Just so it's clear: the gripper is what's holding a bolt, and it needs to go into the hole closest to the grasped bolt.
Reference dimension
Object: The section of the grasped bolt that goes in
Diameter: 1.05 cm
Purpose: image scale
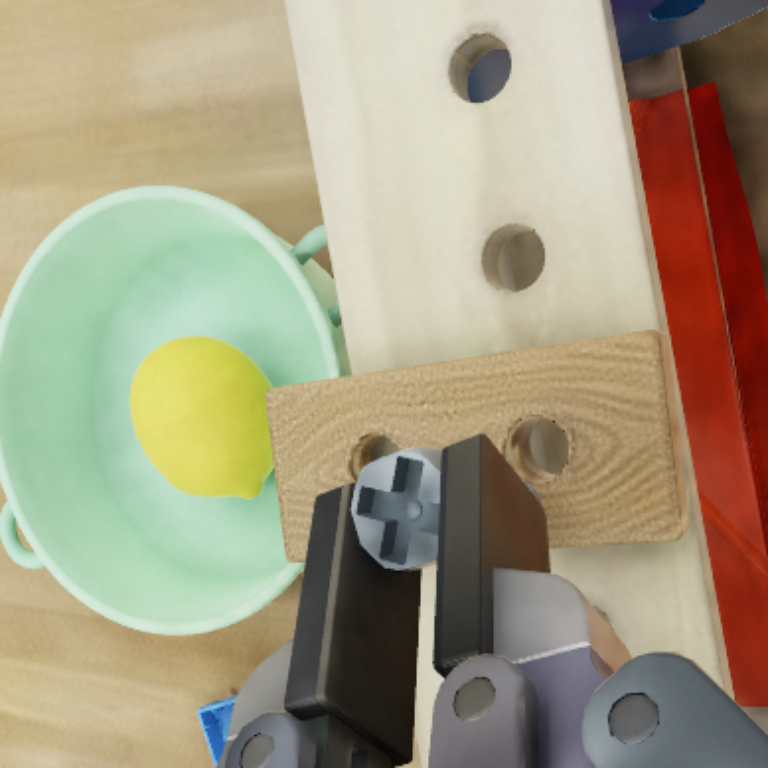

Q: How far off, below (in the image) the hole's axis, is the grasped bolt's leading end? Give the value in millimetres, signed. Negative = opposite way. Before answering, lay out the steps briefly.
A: Leading end at (522, 503), hole at (535, 450)
Gap along the axis ≈ 3.5 mm
Pushed straight in, it lands at (527, 501)
Its miss has a component of 45.7 px toward the bottom of the picture
Scale that way ≈ 5.01 px/mm
Offset = 45.7 / 5.01 = 9.1 mm
=> +9.1

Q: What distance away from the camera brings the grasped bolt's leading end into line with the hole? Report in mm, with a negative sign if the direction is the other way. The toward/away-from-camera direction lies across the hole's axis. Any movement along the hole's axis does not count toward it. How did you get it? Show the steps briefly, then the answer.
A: Leading end at (522, 503), hole at (535, 450)
Gap along the axis ≈ 3.5 mm
Pushed straight in, it lands at (527, 501)
Its miss has a component of 23.4 px further from the camera
Scale that way ≈ 4.74 px/mm
Offset = 23.4 / 4.74 = 4.9 mm
=> -4.9

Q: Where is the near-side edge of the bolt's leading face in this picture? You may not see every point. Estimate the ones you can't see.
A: (541, 497)

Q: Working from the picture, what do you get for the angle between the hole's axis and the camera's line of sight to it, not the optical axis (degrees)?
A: 19°
